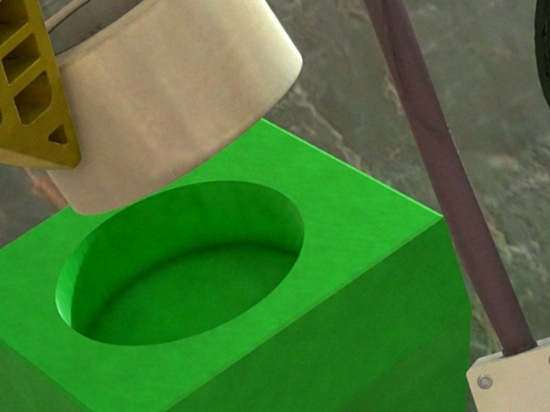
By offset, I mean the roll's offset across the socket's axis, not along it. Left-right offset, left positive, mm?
-13.1 mm
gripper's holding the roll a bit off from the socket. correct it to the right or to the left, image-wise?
to the left
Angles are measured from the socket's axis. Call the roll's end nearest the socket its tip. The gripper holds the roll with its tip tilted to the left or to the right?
The tip is tilted to the right.
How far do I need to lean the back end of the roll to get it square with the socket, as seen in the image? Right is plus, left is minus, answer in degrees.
13°
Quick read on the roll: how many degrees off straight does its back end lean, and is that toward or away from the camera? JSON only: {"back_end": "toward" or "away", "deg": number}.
{"back_end": "away", "deg": 17}
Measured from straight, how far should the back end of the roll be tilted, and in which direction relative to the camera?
17°, toward the camera
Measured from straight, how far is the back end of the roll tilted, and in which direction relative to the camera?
17°, away from the camera
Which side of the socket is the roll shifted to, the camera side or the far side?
The camera side, 16.5 mm.
